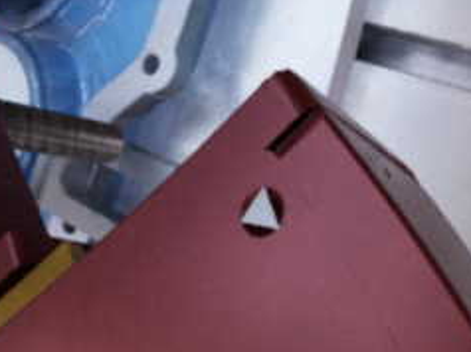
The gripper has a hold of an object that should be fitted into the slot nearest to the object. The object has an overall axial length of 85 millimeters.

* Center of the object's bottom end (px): (108, 143)
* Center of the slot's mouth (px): (103, 191)
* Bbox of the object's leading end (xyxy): [92, 123, 123, 162]
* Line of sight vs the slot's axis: 38°
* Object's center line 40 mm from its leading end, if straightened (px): (32, 128)
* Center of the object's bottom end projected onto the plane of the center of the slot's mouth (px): (127, 147)

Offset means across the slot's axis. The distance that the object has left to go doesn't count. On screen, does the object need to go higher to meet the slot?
No

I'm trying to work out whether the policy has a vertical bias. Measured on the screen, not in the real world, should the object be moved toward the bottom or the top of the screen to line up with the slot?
Bottom

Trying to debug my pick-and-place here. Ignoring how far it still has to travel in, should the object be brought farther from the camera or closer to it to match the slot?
Farther

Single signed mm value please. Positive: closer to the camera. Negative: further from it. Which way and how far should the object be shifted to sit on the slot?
-8.5
